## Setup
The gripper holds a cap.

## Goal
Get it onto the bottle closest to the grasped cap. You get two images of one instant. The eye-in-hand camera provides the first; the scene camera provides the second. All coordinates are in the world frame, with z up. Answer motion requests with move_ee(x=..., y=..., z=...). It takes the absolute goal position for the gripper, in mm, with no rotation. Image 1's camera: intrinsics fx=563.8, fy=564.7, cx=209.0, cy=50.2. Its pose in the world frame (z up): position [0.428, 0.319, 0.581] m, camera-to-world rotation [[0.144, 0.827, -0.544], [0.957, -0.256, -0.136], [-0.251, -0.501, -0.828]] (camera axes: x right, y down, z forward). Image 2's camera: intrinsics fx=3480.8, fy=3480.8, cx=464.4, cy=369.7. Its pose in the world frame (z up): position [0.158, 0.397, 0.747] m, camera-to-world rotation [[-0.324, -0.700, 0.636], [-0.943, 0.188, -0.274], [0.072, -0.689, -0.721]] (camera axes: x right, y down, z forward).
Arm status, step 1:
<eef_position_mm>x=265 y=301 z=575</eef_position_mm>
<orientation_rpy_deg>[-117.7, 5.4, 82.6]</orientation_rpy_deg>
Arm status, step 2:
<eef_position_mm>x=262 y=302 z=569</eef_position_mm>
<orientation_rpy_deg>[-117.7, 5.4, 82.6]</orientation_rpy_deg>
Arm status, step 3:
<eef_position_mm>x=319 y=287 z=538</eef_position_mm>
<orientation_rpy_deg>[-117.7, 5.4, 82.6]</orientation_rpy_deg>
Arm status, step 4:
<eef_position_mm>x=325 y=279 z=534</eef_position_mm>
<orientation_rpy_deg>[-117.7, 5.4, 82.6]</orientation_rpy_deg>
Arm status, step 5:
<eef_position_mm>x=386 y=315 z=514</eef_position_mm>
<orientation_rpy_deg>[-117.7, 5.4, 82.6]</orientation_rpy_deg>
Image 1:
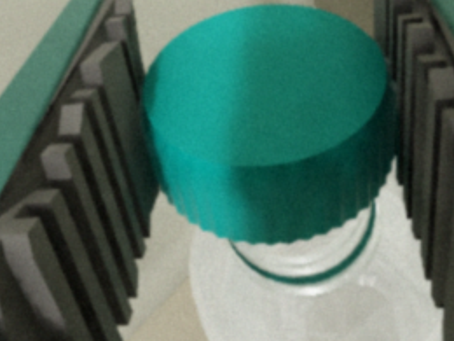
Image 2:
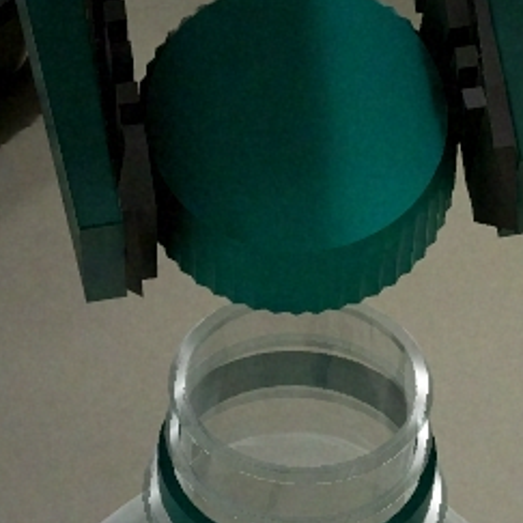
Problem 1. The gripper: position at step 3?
x=319 y=287 z=538
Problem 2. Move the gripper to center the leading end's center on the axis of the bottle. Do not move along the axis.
move_ee(x=383, y=314, z=514)
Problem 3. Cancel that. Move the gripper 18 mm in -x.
move_ee(x=368, y=315, z=514)
